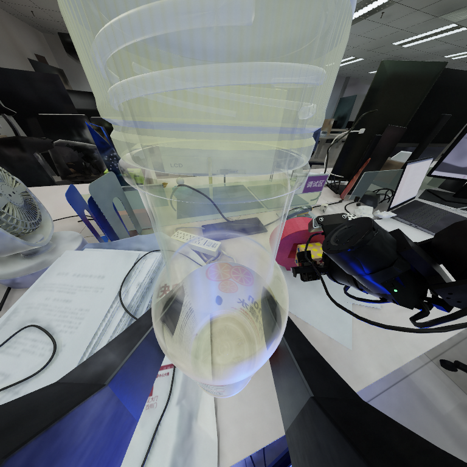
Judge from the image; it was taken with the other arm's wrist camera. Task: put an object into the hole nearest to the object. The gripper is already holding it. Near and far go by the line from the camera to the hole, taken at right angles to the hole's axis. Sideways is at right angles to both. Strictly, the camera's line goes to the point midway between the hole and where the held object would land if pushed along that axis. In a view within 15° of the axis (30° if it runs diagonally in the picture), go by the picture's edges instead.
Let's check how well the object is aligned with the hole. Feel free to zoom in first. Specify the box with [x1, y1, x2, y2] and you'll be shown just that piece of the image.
[260, 210, 360, 310]
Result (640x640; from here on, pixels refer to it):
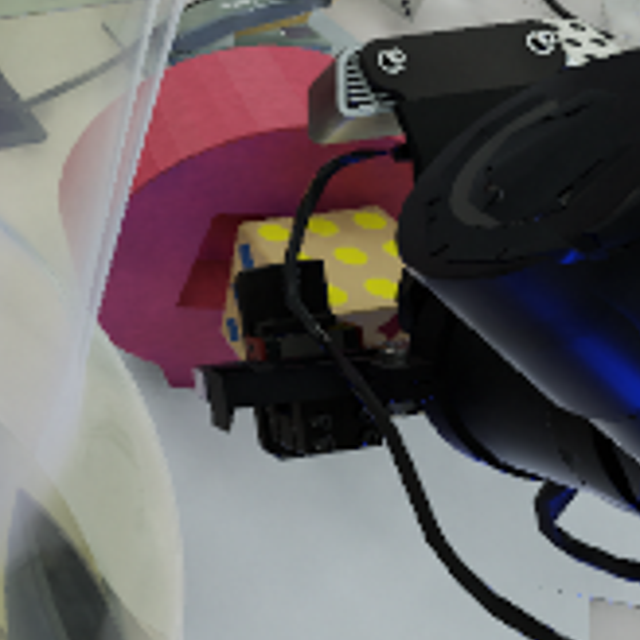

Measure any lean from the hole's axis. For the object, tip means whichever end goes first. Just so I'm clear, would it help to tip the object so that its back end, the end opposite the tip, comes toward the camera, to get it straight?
No

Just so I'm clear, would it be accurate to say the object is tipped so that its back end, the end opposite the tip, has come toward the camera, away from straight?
Yes

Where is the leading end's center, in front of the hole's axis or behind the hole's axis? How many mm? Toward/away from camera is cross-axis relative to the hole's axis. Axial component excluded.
Can't tell exactly from this view: probably between 5.0 mm in front and 6.0 mm behind. A closer look or another angle would help.

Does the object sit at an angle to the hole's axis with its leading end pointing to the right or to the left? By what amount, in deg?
Left, 10°

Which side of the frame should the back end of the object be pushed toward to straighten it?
Left

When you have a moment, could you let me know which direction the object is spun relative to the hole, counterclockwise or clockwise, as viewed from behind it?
Counterclockwise

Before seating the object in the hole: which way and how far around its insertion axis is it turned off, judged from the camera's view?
counterclockwise 7°
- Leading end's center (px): (296, 270)
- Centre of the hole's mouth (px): (261, 264)
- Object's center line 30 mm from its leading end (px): (337, 317)
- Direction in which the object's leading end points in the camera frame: [-0.09, -0.49, 0.87]
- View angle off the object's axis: 48°
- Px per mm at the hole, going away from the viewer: 1.5
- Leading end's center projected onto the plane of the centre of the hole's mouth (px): (286, 252)
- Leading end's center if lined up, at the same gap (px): (270, 282)
